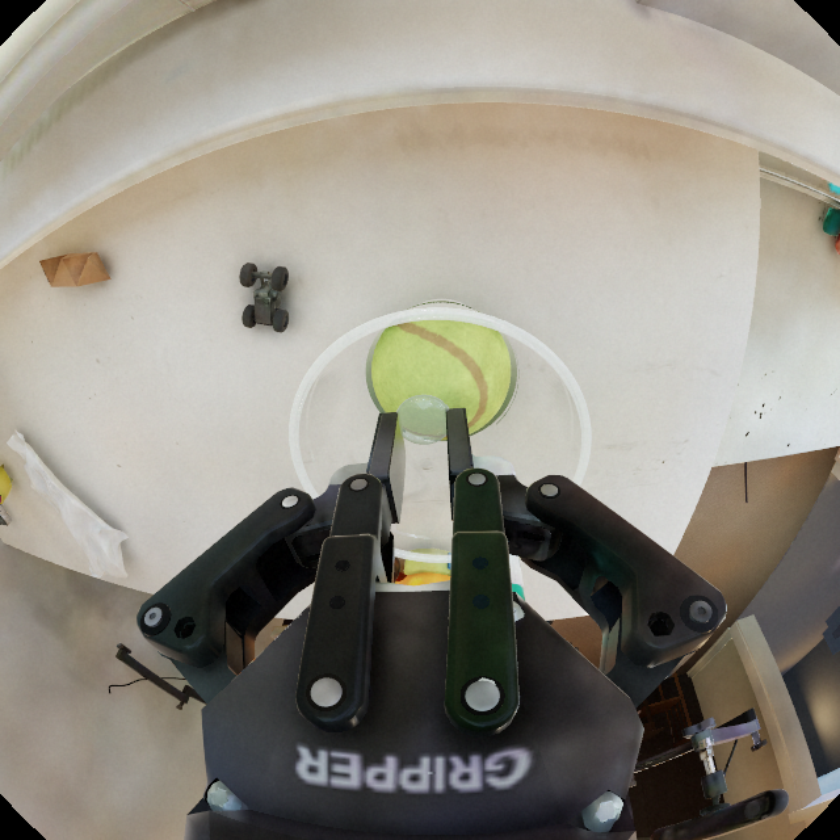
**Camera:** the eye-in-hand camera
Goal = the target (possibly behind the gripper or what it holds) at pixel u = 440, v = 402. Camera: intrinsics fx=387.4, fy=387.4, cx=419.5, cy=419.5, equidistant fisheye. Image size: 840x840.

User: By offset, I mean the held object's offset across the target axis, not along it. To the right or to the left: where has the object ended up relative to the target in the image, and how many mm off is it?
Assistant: To the left, 6.1 mm
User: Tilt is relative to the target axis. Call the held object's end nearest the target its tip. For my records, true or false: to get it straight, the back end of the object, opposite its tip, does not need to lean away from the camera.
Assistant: True
